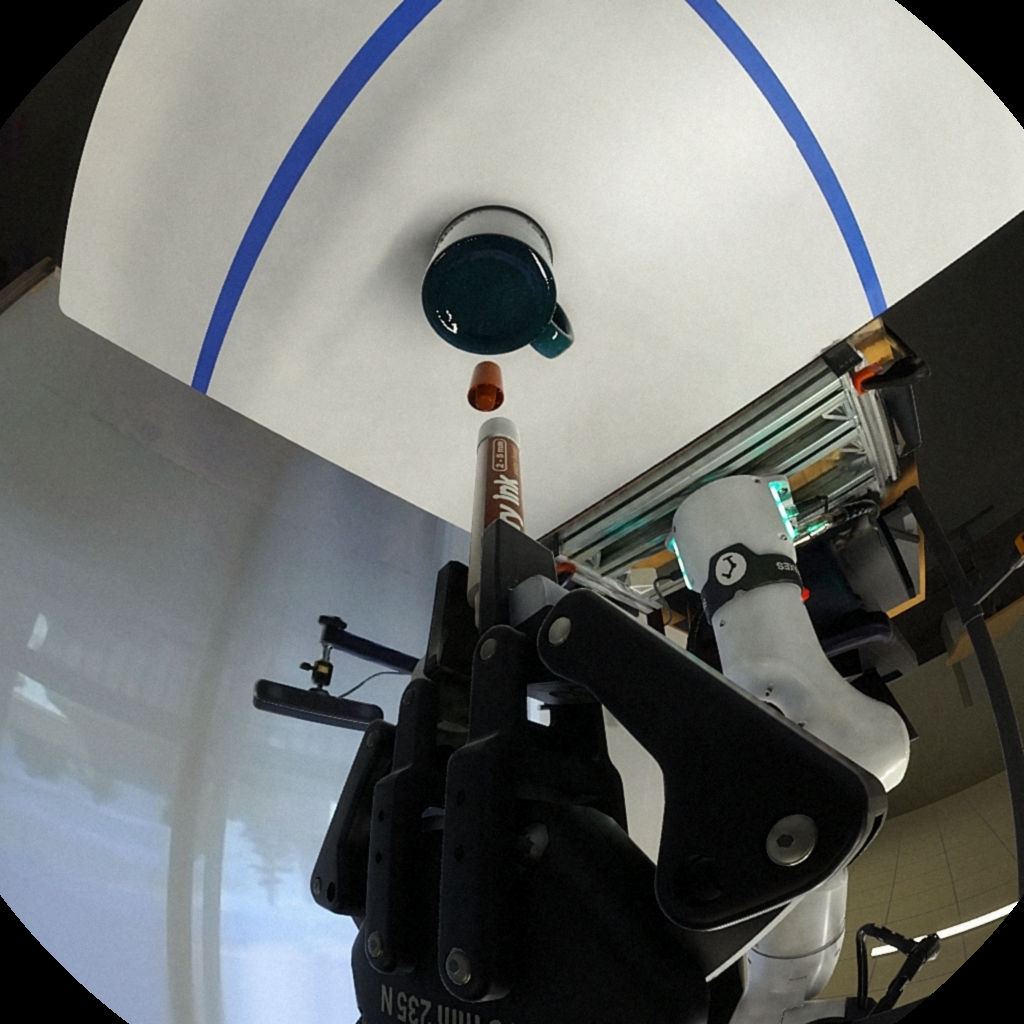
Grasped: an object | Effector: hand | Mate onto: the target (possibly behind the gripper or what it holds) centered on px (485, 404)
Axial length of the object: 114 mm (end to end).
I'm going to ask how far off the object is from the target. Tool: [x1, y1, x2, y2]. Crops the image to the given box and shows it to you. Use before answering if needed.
[430, 350, 560, 480]
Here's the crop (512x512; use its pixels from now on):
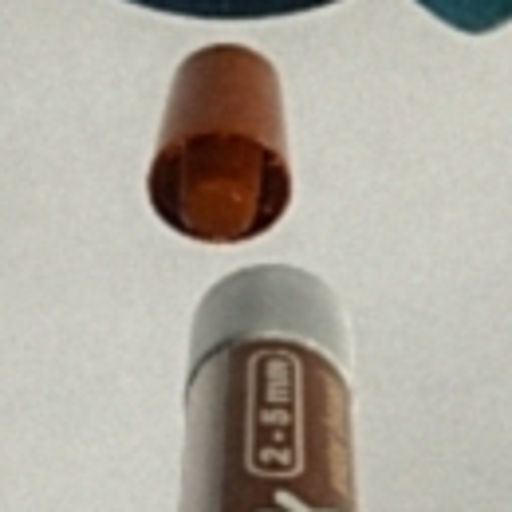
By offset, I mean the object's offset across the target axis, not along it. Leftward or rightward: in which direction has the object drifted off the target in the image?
Rightward
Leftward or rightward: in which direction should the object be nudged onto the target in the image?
Leftward
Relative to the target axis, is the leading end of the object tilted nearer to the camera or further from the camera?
Further
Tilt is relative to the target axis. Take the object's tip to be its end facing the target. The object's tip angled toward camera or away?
away
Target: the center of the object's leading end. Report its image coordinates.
(270, 334)
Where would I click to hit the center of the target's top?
(217, 214)
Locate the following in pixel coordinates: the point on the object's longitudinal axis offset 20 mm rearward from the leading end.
(269, 427)
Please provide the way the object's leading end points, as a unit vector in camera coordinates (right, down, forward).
[-0.02, -0.62, 0.78]
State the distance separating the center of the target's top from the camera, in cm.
21.1 cm
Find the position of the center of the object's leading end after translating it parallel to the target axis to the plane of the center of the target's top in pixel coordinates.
(274, 214)
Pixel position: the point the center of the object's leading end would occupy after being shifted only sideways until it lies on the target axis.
(209, 334)
